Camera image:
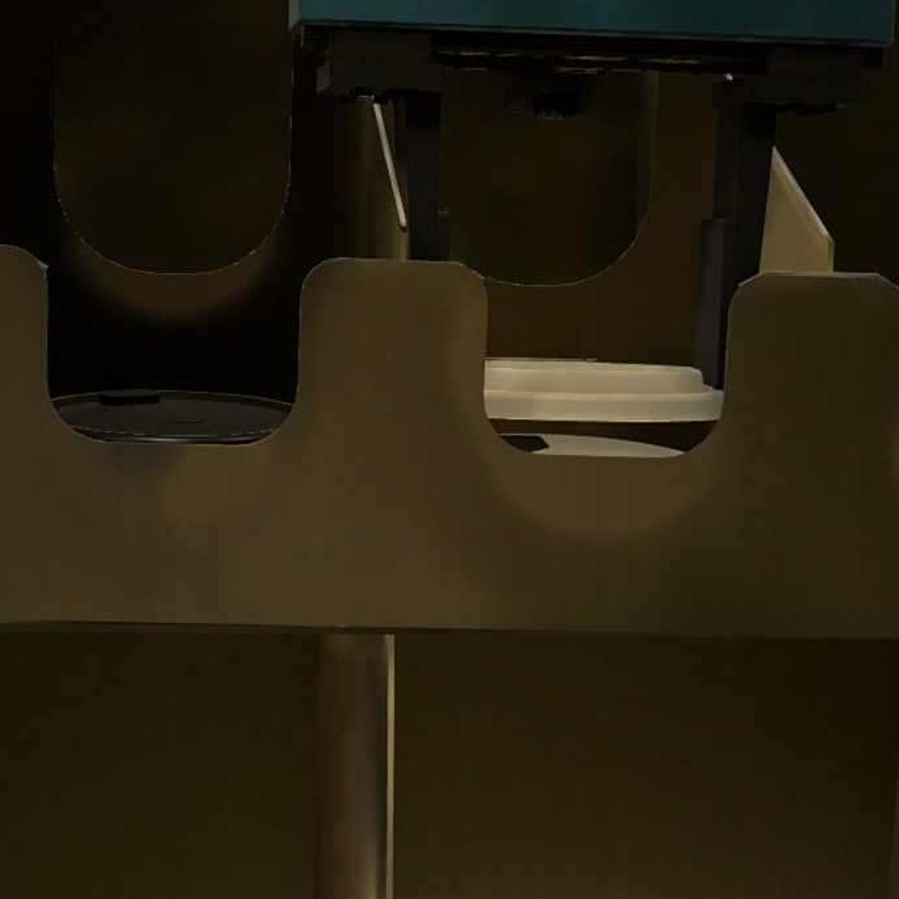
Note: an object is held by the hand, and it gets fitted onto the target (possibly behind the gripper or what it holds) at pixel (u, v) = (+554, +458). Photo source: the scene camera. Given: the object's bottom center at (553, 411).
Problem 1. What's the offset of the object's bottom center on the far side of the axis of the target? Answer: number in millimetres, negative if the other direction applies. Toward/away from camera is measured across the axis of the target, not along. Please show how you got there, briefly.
Bottom at (553, 411), target at (554, 458)
Gap along the axis ≈ 11.7 mm
Pushed straight on, it lands at (551, 456)
Its miss has a component of 2.2 px away from the camera
Scale that way ≈ 0.69 px/mm
Offset = 2.2 / 0.69 = 3.2 mm
Answer: +3.2

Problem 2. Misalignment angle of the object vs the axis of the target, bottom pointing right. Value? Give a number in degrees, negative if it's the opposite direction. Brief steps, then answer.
Bottom at (553, 411)
10 mm back along its center line: (554, 372)
If it were straight, that would be at (555, 373)
The difference has a component of 0.9 px left
At about 3.9 px/mm, that's 0.9 / 3.9 = 0.2 mm
Its tail end leans asin(0.2 / 10) = 1° that way, so its bottom points right
Answer: +1

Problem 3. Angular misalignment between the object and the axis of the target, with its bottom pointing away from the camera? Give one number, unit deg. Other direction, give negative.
-6
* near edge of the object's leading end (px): (552, 420)
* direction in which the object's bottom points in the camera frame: [-0.02, 1.00, 0.07]
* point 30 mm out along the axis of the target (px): (560, 342)
